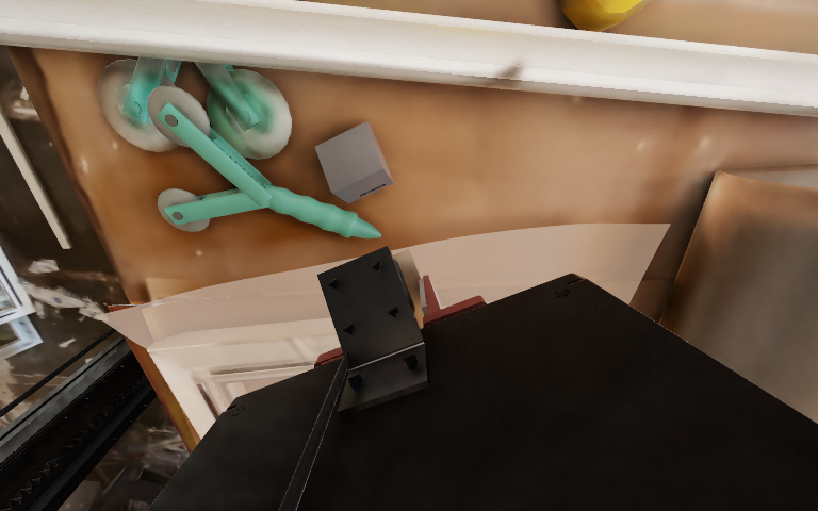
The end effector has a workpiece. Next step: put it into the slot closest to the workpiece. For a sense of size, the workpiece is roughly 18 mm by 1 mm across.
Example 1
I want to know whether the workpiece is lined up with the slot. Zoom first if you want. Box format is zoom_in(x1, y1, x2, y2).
zoom_in(260, 140, 490, 370)
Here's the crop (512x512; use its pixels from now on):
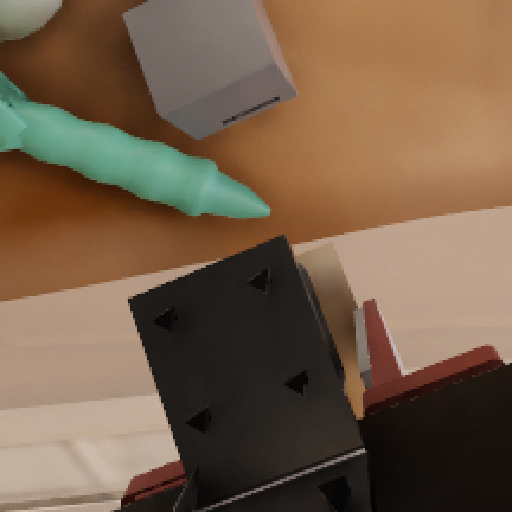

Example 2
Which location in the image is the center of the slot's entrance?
(249, 111)

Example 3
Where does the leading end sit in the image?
(305, 252)

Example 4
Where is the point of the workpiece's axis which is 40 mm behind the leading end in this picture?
(352, 375)

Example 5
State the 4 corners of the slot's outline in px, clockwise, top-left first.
(219, 122), (277, 96), (280, 99), (222, 125)

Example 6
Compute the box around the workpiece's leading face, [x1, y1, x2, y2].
[277, 241, 332, 263]

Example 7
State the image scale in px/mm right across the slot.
3.2

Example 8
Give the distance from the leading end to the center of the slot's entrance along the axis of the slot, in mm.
48 mm

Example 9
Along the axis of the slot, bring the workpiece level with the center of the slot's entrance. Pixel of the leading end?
(252, 114)

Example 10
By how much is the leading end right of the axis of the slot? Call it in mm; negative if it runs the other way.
0

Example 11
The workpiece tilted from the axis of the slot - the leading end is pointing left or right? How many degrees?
0.0°

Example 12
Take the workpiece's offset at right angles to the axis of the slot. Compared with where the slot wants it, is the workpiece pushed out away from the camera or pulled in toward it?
Pushed out

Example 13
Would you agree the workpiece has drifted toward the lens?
No

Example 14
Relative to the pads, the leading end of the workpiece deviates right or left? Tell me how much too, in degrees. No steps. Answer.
left, 0.1°

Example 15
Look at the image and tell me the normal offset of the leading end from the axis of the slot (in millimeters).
3 mm
